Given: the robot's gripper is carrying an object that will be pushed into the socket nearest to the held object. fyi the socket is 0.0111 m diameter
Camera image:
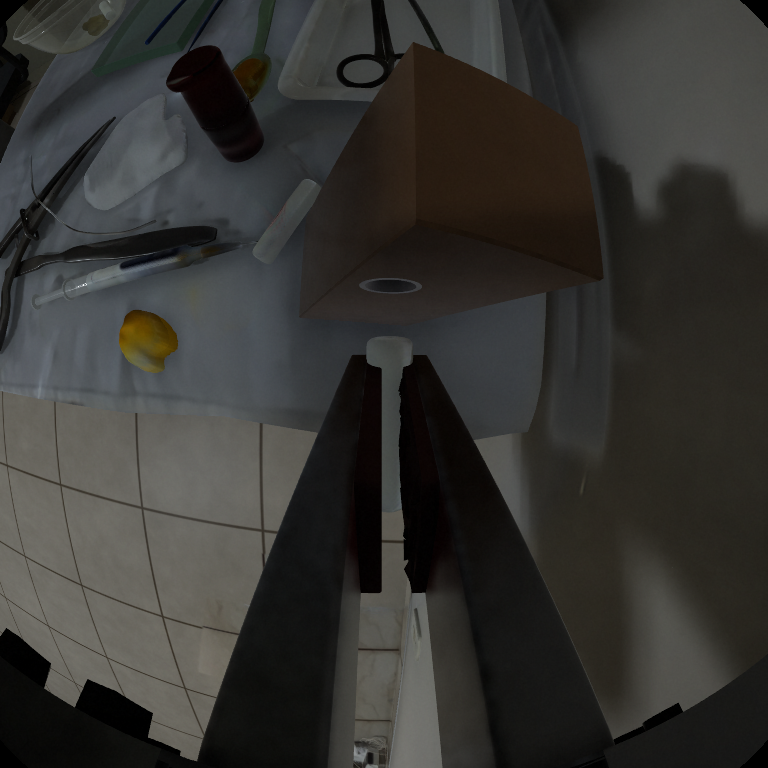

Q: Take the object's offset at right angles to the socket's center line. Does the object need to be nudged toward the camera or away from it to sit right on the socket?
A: Away from it

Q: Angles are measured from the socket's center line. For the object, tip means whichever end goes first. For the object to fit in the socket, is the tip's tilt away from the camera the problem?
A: No
